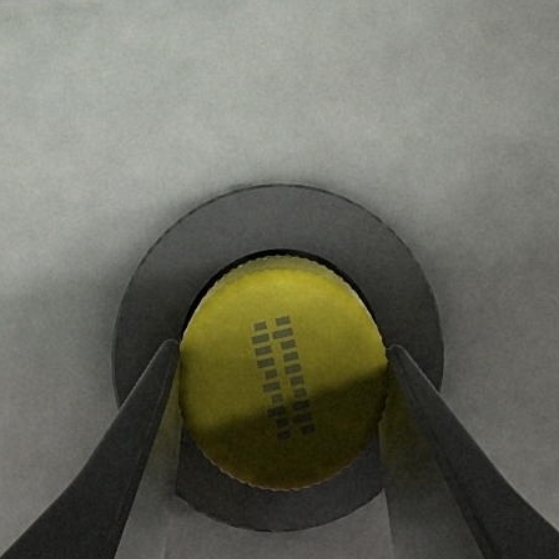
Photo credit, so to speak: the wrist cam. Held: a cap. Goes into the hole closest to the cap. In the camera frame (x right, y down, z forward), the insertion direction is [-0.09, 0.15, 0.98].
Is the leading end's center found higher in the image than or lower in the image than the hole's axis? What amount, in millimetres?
0.6 mm higher
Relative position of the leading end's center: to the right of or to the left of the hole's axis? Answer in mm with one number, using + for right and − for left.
-0.1
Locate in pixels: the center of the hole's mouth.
[281, 352]
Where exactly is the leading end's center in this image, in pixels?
[281, 351]
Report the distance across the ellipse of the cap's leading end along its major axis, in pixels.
196
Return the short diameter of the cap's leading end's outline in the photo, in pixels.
187
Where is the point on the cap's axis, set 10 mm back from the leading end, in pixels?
[281, 364]
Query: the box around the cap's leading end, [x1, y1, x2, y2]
[187, 255, 374, 450]
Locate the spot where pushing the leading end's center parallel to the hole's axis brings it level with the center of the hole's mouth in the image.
[280, 349]
